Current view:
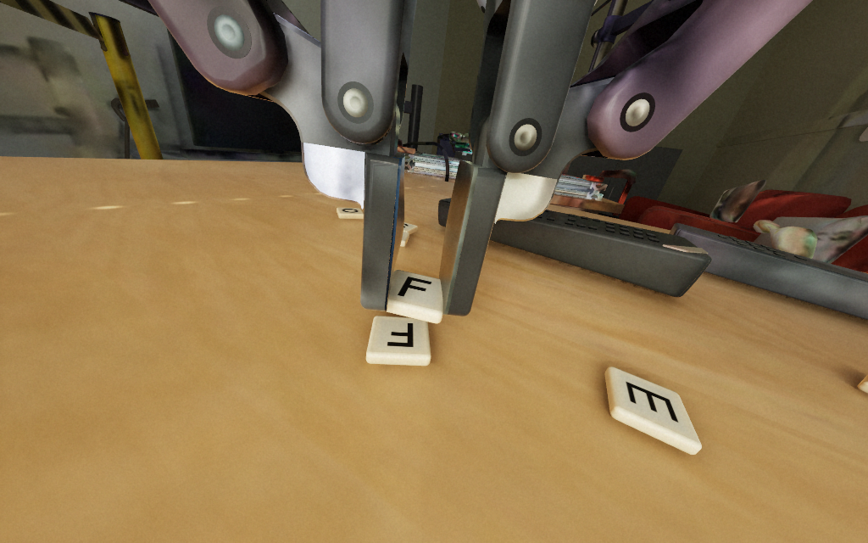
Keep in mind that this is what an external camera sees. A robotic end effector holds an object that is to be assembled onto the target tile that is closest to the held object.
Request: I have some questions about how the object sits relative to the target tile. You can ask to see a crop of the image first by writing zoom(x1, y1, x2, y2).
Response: zoom(350, 250, 480, 380)
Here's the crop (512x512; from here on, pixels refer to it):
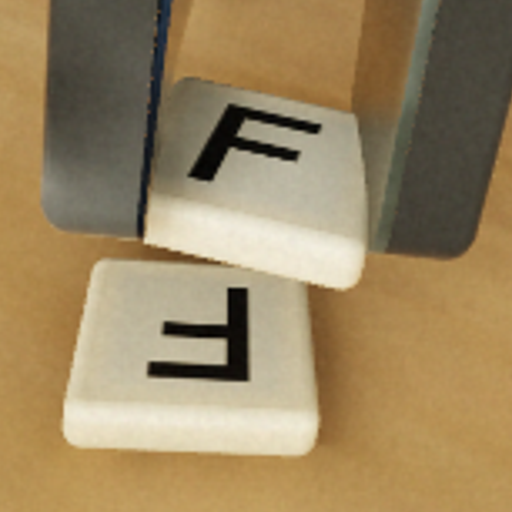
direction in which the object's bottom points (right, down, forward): [-0.15, 0.87, 0.47]

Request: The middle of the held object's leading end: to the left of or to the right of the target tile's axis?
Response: right

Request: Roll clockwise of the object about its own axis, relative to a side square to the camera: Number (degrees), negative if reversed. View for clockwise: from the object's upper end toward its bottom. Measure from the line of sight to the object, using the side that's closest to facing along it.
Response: +9
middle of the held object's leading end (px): [254, 194]

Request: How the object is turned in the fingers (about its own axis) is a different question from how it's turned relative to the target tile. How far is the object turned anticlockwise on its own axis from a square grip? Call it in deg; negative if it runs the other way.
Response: -12
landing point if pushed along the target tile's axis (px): [238, 318]

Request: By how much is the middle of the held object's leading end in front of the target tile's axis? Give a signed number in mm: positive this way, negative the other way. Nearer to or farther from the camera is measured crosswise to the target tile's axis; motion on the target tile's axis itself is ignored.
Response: -1.8

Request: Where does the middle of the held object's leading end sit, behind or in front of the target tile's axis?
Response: behind

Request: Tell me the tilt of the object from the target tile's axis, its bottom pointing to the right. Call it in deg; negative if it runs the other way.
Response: -1

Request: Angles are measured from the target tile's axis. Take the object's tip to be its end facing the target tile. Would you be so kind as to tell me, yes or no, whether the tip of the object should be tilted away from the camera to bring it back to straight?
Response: No

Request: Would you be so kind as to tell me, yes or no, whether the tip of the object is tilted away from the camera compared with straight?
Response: Yes
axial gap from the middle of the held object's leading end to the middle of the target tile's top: 12.1 mm
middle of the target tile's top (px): [198, 329]

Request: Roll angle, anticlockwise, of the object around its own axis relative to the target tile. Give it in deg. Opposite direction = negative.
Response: -15

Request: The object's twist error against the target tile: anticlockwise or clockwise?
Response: The twist error is clockwise.
